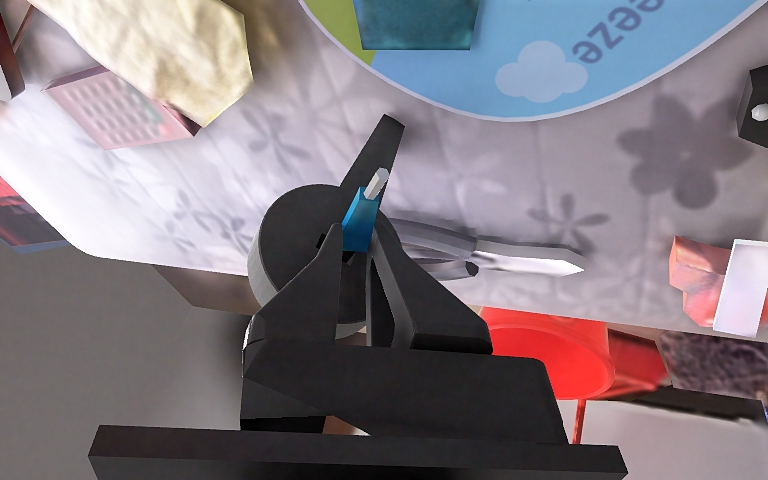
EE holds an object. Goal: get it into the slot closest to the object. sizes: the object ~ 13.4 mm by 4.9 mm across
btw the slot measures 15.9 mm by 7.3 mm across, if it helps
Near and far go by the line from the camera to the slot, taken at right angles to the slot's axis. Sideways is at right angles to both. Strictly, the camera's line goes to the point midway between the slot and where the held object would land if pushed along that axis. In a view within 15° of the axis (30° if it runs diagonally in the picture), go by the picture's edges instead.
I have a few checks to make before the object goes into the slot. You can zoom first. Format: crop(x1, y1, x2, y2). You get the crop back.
crop(290, 140, 470, 320)
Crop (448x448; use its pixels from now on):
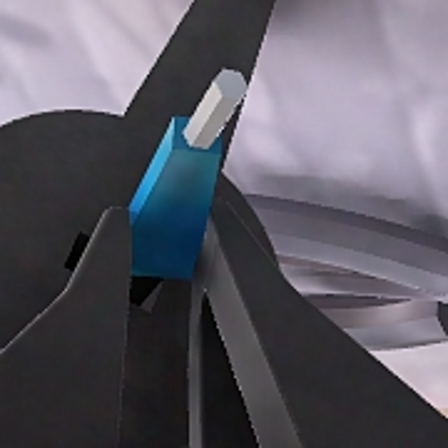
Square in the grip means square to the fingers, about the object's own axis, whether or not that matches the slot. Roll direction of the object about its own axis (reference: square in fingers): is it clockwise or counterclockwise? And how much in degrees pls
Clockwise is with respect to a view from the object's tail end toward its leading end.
Clockwise, 1°
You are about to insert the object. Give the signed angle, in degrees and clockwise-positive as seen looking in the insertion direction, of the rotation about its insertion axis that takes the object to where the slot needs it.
+17°
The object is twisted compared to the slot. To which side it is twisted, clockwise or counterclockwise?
Counterclockwise
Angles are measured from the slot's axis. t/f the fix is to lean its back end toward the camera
false
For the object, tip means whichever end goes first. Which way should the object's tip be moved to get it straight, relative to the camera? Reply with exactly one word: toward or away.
toward
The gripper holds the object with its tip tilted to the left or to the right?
The tip is tilted to the right.
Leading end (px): [152, 264]
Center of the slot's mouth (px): [115, 271]
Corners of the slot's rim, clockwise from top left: [79, 231], [165, 277], [150, 312], [62, 266]
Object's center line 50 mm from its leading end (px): [217, 93]
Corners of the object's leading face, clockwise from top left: [110, 244], [195, 256], [193, 284], [108, 272]
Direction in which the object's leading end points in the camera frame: [-0.21, 0.43, 0.88]
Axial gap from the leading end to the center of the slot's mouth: 10 mm
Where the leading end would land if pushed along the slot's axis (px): [130, 291]
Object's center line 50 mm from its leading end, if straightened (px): [297, 89]
